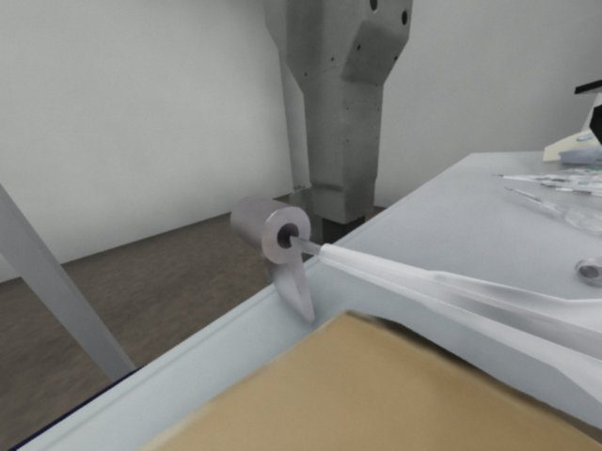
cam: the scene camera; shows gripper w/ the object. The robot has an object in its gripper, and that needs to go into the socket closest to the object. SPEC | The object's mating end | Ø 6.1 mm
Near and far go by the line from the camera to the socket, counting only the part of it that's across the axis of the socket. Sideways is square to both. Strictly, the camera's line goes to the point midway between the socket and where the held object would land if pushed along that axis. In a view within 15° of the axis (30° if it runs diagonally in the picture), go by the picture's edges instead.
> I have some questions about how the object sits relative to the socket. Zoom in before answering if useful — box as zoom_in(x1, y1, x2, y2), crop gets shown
zoom_in(220, 140, 410, 330)
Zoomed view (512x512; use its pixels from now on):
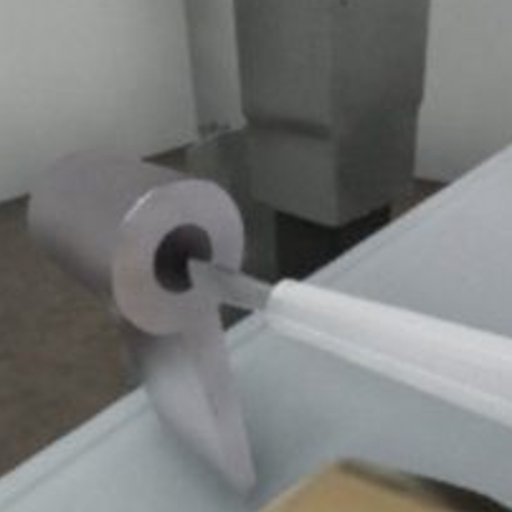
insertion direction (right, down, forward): [-0.63, -0.26, 0.73]
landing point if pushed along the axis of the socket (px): (142, 246)
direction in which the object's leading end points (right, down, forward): [-0.65, -0.14, 0.75]
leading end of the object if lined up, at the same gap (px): (235, 285)
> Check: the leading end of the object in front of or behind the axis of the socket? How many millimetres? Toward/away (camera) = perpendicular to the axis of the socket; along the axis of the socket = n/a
8.7 mm in front
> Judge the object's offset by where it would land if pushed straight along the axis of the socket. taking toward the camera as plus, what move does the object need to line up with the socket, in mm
-8.7 mm
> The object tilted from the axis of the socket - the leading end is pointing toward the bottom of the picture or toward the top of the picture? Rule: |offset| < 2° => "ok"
down
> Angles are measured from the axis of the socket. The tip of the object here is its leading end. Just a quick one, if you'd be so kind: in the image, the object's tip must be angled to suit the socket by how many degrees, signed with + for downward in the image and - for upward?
-6°
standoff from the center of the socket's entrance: 13.0 mm
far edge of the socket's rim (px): (207, 271)
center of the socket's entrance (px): (184, 258)
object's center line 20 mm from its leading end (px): (308, 312)
